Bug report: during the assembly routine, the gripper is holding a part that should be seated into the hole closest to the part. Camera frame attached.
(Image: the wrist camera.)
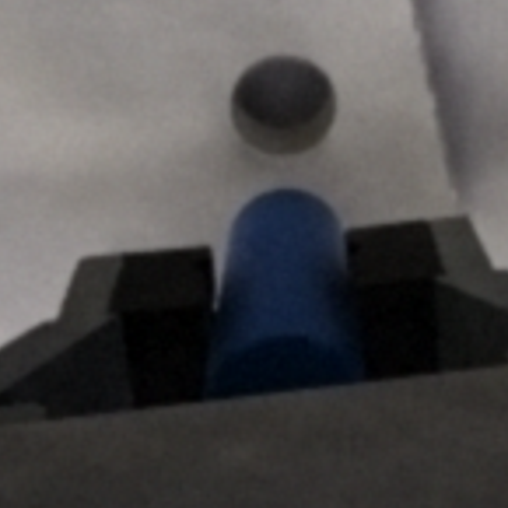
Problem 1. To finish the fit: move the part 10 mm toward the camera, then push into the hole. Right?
No. Swing the part's tail end 6 degrees away from the camera, pivoting on its leading end. Then make that move, and guide it straight in.

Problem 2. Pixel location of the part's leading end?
(286, 244)

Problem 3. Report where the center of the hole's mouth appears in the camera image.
(283, 106)

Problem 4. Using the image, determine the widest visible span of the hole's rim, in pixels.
105 px

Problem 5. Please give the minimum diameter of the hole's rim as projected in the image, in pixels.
98 px

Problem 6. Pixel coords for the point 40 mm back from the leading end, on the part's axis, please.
(285, 375)

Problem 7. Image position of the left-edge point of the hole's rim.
(230, 108)

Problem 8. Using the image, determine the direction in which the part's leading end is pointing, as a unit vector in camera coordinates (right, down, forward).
[-0.07, -0.17, 0.98]

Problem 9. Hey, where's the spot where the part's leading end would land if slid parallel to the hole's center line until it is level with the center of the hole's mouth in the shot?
(284, 164)
